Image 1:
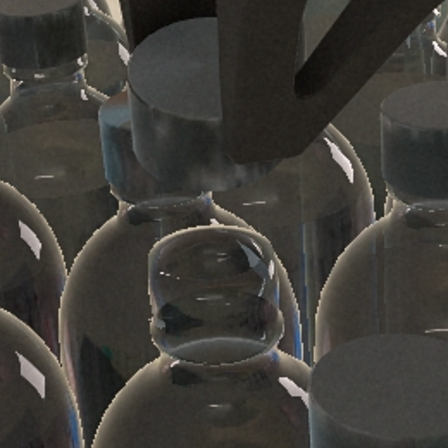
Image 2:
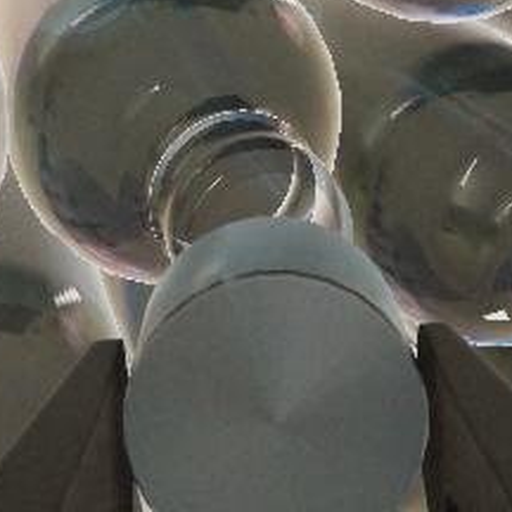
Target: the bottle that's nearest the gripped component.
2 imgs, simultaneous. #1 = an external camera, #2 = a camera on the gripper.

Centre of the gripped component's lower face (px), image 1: [210, 137]
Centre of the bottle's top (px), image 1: [210, 254]
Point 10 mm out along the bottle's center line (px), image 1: [206, 208]
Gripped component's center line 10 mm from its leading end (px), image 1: [208, 95]
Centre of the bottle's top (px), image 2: [269, 243]
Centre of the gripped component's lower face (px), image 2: [271, 345]
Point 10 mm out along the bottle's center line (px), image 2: [293, 276]
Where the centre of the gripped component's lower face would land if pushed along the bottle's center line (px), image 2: [205, 233]
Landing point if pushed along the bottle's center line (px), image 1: [221, 276]
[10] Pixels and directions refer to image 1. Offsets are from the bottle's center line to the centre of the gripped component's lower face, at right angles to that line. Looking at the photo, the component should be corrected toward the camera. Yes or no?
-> No
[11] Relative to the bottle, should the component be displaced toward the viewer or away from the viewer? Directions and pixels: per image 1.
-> Away from the viewer
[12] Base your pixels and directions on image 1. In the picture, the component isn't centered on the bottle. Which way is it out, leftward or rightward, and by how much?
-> Rightward, 1.8 mm
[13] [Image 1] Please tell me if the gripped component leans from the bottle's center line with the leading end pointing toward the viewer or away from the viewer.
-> Away
